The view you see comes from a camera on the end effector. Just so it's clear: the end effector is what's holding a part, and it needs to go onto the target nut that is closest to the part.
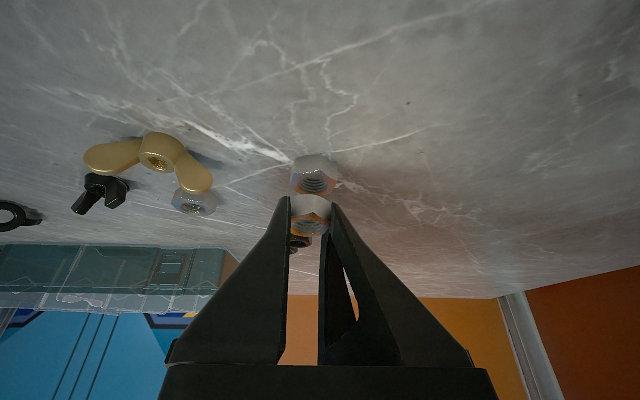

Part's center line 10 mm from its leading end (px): [307, 223]
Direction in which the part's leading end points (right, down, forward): [0.02, -0.84, 0.55]
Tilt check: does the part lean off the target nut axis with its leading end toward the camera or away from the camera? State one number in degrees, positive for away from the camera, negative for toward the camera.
4
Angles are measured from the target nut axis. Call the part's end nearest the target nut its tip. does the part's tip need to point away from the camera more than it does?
no
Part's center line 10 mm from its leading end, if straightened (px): [307, 224]
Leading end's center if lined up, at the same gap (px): [312, 204]
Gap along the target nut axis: 11.1 mm
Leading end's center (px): [308, 206]
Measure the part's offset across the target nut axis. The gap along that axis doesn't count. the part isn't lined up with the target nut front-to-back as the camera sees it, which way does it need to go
forward, toward the camera
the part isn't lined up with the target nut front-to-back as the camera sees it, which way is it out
back, away from the camera
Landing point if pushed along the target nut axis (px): [308, 188]
